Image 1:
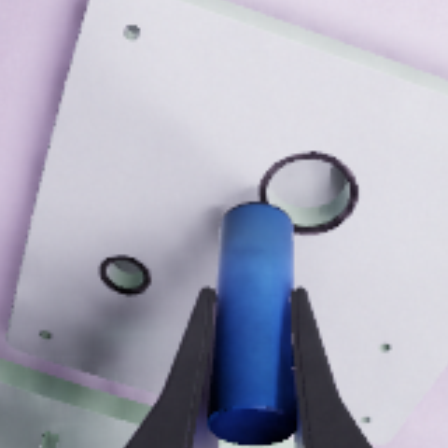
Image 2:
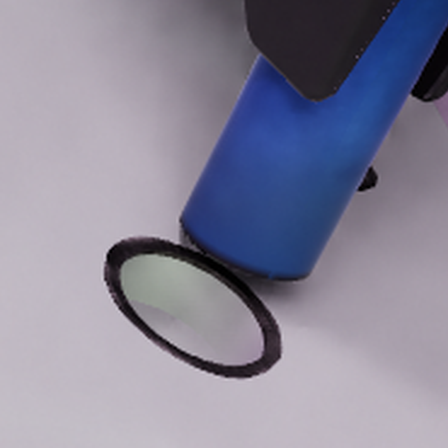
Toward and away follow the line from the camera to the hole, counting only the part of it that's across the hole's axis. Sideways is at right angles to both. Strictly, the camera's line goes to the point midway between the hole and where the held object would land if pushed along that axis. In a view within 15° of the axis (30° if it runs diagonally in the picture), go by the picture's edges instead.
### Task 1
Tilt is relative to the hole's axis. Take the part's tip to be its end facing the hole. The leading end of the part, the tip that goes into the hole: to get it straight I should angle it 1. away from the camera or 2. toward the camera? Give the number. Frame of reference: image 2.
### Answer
1

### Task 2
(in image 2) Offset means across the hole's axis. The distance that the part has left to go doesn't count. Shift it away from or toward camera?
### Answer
Toward

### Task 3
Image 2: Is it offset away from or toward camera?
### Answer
Away

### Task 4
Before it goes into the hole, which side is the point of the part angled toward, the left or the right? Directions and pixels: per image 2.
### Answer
It's angled toward the right.

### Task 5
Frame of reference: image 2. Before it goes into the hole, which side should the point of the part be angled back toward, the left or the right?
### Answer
It should be angled back toward the left.

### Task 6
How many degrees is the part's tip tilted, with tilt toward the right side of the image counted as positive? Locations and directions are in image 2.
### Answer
9°
